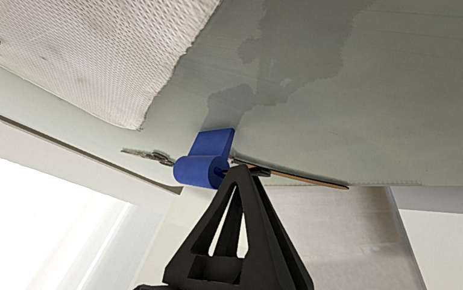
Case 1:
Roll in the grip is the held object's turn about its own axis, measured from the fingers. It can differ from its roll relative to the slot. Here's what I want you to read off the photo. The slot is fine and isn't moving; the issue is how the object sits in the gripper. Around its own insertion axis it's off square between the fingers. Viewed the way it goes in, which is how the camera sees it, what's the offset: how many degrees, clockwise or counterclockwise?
8.3 degrees counterclockwise
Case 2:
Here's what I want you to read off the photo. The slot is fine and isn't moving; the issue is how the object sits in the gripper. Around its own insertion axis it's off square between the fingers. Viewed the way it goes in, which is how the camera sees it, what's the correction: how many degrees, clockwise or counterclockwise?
8.3 degrees clockwise
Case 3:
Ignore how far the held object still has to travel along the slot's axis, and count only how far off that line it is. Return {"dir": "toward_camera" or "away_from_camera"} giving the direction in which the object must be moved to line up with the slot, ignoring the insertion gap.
{"dir": "toward_camera"}
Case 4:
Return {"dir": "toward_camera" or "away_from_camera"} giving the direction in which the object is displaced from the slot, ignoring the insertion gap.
{"dir": "away_from_camera"}
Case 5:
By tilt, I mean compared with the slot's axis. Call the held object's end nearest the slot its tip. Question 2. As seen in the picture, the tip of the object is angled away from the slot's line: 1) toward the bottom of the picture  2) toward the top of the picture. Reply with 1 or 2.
1
